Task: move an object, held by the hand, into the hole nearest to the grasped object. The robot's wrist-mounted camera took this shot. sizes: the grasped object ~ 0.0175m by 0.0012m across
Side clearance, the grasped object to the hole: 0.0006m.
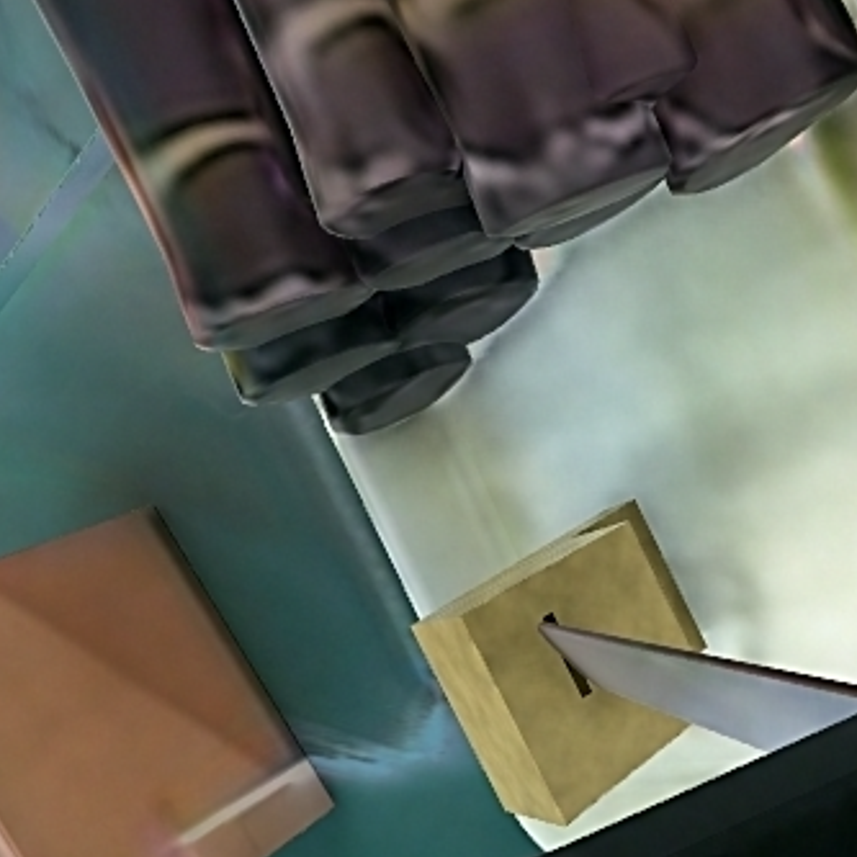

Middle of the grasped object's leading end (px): [562, 652]
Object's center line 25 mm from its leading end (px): [602, 664]
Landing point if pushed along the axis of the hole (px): [544, 653]
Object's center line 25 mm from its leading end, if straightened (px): [626, 647]
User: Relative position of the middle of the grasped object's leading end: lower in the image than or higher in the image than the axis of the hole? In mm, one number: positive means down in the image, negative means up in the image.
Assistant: -0.6
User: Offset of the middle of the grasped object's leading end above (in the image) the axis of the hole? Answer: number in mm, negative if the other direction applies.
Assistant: +0.6
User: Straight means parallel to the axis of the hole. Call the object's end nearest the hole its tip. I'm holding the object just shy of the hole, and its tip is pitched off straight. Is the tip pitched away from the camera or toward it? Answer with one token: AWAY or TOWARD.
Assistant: AWAY
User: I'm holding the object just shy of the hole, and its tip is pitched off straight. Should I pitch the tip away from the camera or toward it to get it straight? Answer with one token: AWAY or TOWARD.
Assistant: TOWARD
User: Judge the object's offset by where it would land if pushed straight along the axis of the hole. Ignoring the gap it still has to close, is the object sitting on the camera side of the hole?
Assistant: Yes
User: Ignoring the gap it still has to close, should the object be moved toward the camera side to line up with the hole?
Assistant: No
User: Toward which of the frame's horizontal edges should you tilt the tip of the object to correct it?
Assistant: Toward the bottom edge
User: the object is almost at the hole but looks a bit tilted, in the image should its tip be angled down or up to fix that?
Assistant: its tip should be angled down.
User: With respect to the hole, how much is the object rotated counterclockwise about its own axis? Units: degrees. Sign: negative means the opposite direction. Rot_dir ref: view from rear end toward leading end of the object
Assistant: +18
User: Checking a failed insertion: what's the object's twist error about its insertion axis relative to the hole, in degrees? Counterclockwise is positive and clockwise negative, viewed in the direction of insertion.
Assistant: 18°
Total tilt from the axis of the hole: 12°
